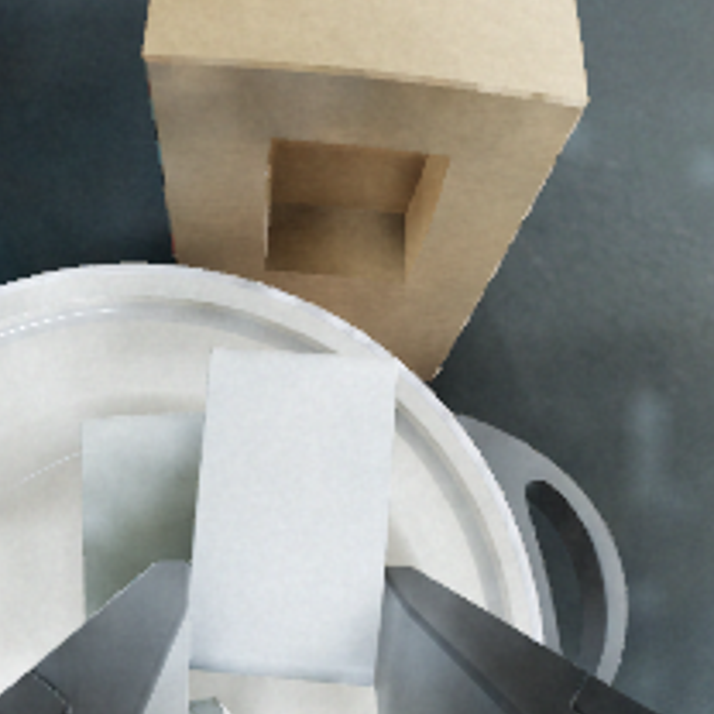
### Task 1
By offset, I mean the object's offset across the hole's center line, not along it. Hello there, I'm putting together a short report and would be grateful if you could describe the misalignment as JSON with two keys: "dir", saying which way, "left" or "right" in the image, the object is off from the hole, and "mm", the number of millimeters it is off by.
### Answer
{"dir": "left", "mm": 3.8}

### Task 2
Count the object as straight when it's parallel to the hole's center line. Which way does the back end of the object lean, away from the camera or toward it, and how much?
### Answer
Away from the camera, 6 degrees.
